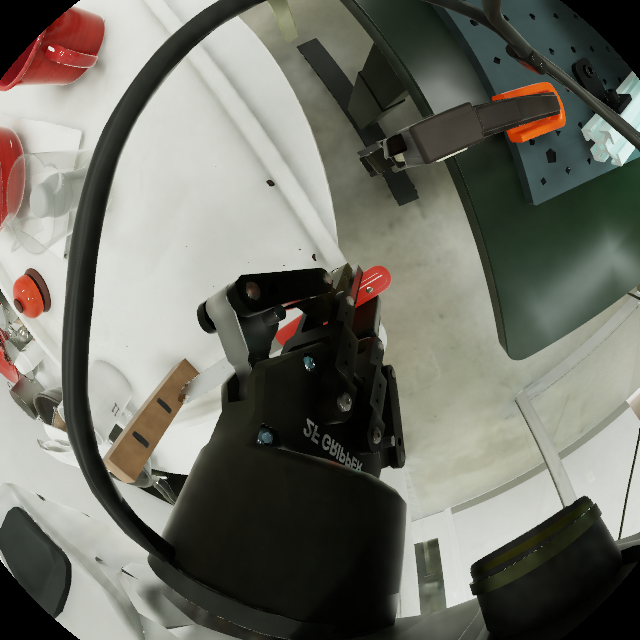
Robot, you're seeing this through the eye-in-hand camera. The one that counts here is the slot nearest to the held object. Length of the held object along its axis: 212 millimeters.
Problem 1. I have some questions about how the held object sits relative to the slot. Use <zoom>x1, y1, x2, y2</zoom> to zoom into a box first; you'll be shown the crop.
<zoom>150, 350, 250, 450</zoom>
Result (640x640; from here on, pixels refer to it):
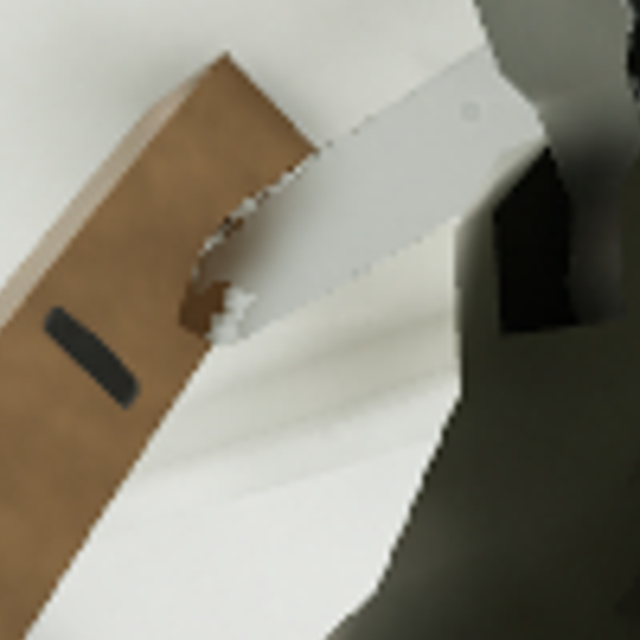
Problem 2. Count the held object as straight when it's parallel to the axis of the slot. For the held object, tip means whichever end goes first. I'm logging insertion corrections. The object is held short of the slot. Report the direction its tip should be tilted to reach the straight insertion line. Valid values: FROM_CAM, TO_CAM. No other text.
FROM_CAM
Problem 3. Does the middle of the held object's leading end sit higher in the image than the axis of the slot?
no
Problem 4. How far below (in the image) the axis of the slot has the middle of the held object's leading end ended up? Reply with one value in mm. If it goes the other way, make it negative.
3
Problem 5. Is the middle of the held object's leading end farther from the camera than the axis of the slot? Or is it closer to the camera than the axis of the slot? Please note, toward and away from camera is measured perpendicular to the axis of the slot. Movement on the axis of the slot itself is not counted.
farther
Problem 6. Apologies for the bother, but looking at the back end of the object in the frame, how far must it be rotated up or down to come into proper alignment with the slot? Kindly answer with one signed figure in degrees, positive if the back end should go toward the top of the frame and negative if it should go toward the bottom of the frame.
-2°
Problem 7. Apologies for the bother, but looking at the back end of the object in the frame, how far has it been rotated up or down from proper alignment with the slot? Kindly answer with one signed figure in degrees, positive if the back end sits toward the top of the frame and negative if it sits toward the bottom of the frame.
+2°
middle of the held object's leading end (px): (184, 327)
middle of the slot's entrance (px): (93, 355)
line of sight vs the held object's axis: 40°
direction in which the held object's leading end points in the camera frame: [-0.82, 0.51, 0.27]
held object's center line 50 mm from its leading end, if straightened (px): (377, 214)
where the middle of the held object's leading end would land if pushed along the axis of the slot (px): (112, 369)
